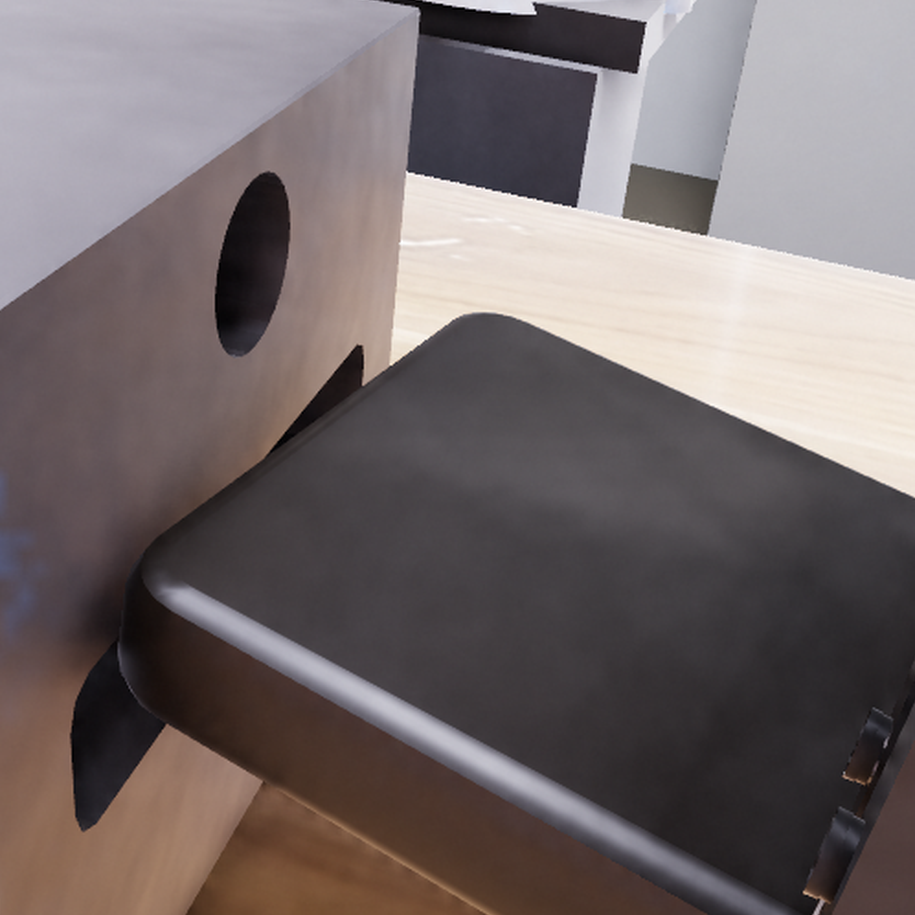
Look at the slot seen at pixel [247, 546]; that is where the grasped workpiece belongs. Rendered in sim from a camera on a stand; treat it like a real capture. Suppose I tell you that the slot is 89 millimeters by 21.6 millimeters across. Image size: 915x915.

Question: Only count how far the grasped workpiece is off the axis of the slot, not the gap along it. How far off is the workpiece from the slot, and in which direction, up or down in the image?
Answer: 13.2 mm up
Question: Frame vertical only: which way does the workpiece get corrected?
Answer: Toward the bottom
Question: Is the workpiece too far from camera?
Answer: No
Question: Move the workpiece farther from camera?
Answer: Yes
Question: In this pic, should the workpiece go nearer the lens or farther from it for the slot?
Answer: Farther
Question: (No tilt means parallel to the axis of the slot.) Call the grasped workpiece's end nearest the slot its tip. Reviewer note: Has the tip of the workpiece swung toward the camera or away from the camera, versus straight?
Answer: The tip has swung 5° away from the camera.
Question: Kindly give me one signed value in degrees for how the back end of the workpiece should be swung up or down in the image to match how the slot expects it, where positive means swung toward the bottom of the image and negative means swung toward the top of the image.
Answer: -13°
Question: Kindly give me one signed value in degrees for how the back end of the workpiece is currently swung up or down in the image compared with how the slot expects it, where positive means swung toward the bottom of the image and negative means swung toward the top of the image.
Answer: +13°
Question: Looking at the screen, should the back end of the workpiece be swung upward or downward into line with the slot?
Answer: upward
